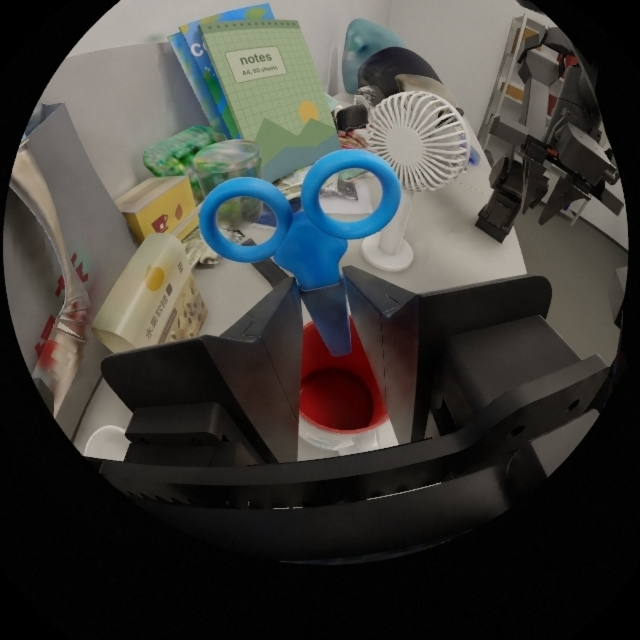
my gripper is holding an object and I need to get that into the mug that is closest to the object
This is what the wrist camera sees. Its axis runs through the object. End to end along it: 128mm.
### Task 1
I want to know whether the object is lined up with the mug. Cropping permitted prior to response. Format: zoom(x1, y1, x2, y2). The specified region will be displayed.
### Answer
zoom(190, 210, 450, 470)
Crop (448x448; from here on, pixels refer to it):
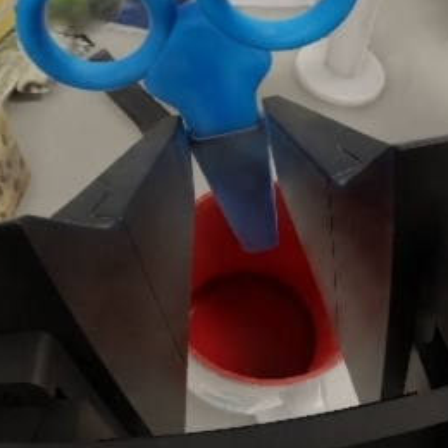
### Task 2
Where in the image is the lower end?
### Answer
(261, 245)
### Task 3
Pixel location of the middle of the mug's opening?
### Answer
(269, 273)
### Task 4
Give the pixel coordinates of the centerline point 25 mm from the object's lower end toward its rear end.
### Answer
(252, 214)
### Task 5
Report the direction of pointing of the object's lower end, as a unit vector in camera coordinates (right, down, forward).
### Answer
[0.19, 0.50, 0.85]
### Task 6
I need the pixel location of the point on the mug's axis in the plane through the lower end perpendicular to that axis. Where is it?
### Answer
(269, 272)
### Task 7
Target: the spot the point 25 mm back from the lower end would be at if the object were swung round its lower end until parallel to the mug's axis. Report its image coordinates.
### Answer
(270, 210)
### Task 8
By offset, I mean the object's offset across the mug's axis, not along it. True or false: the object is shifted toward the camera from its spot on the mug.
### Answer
False
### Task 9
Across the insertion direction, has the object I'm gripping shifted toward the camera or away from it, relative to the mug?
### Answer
It has shifted away from the camera.
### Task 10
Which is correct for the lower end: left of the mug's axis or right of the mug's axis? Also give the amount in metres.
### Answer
Left, 0.0058 m
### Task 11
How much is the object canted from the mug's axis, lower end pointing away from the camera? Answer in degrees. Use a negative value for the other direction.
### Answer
6.6
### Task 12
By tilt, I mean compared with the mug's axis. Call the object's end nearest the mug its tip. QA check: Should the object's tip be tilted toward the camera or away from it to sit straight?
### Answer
The tip should be tilted 6.6° toward the camera.
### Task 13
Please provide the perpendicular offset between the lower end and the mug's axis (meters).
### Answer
0.0113 m
